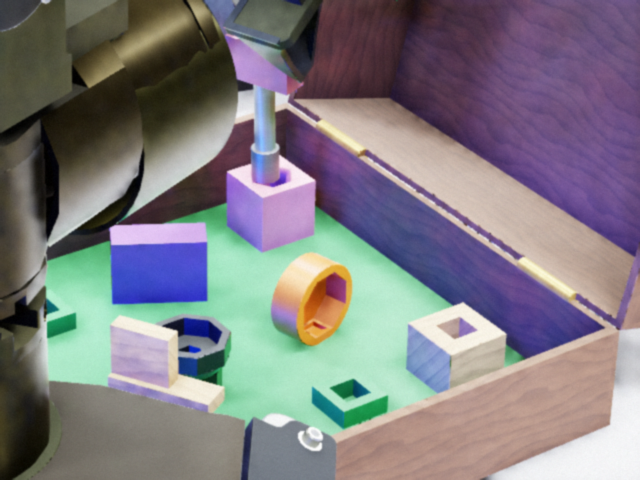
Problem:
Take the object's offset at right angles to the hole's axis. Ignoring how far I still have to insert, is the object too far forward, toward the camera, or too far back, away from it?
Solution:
It's too far forward.
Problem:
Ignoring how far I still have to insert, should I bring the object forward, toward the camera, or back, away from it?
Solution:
I should bring it back.
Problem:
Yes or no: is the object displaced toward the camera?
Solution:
Yes
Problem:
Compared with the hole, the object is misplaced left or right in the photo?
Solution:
Left
